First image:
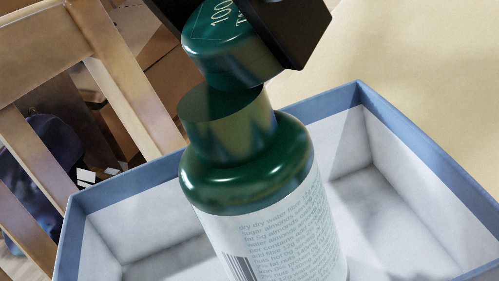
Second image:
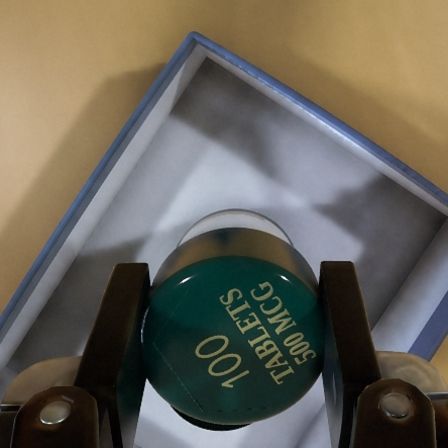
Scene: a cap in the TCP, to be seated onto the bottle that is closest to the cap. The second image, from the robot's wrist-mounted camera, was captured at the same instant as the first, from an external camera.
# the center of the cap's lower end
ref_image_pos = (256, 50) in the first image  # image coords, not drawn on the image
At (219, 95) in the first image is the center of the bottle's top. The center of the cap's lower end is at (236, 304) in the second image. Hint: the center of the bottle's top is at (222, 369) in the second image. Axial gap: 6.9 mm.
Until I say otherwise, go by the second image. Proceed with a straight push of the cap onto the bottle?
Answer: No. Swing the cap's back end 13.1 degrees nearer to the camera, pivoting on its leading end. Move the cap 1 mm to the left and 19 mm further from the camera. Then slide it straight on.
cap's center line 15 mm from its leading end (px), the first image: (235, 15)
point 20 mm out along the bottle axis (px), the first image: (198, 41)
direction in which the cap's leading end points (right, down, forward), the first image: [0.44, 0.63, 0.64]
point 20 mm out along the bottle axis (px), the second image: (217, 407)
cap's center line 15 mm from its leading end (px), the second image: (233, 340)
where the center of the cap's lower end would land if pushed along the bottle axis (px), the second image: (236, 295)
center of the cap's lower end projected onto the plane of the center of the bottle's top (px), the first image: (261, 68)

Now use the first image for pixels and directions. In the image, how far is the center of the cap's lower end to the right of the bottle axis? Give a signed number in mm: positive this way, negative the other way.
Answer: 17

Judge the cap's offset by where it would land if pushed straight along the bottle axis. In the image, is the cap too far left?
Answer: No

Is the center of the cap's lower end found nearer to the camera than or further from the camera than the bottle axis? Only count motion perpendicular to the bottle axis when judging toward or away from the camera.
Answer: further

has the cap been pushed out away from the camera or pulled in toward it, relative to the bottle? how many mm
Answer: pushed out away from the camera, 8 mm
